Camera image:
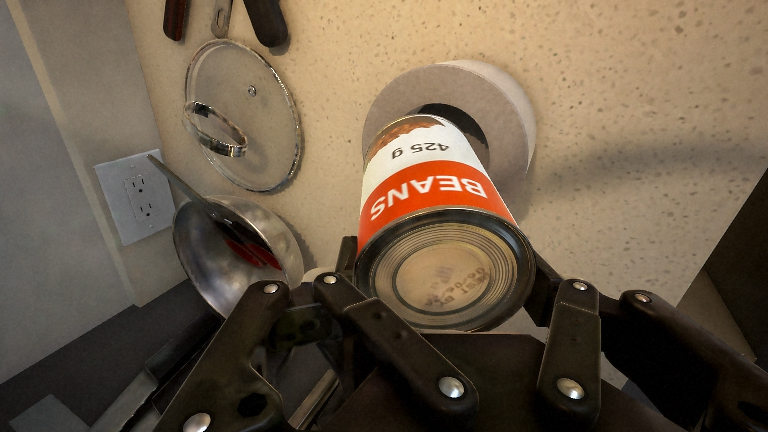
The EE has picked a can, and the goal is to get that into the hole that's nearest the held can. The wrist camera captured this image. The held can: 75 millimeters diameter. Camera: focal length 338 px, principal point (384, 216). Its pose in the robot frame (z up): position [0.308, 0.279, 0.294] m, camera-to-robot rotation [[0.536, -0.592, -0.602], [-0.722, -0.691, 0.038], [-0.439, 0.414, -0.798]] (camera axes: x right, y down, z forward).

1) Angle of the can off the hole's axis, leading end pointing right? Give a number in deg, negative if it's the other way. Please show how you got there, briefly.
Leading end at (418, 168)
50 mm back along its center line: (426, 206)
If it were straight, that would be at (386, 194)
The difference has a component of 37.1 px right
At about 1.67 px/mm, that's 37.1 / 1.67 = 22.2 mm
Its back end leans asin(22.2 / 50) = 26° that way, so its leading end points left
Answer: -26
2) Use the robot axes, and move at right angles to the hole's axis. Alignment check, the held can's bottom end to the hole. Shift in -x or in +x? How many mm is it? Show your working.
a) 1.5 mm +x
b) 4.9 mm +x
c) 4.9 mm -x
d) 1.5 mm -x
Move right ≈ 5.4 mm, along [0.60, -0.80, 0.00]
Move down in the image ≈ -2.1 mm, along [-0.80, -0.60, 0.00]
x: 5.4 × 0.6 + -2.1 × -0.8 = 4.9 mm
Answer: b
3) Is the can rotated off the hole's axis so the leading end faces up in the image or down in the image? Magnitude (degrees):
6° up
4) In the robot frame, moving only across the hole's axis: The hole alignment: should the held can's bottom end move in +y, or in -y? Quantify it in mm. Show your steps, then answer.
Move right ≈ 5.4 mm, along [0.60, -0.80, 0.00]
Move down in the image ≈ -2.1 mm, along [-0.80, -0.60, 0.00]
y: 5.4 × -0.8 + -2.1 × -0.6 = -3.1 mm
Answer: 3.1 mm -y
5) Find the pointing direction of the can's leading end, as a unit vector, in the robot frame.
[-0.18, 0.42, -0.89]
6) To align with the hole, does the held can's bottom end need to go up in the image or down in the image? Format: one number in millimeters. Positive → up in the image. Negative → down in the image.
2.1
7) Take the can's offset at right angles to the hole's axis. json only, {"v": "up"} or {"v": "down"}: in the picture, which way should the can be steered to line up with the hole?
{"v": "up"}
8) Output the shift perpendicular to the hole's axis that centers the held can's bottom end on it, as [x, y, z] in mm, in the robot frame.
[4.9, -3.1, 0.0]
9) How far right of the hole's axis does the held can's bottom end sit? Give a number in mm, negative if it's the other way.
-5.4
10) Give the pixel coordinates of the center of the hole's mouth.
(436, 157)
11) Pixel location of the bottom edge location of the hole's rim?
(432, 204)
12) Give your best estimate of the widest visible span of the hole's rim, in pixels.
105
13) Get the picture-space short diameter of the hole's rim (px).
98
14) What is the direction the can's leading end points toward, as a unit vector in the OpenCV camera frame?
[-0.01, -0.55, 0.84]
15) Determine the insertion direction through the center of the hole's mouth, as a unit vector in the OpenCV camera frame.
[0.44, -0.41, 0.80]
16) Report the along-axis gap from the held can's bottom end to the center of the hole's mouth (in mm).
21.9
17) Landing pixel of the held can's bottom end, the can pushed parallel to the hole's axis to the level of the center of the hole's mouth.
(428, 159)
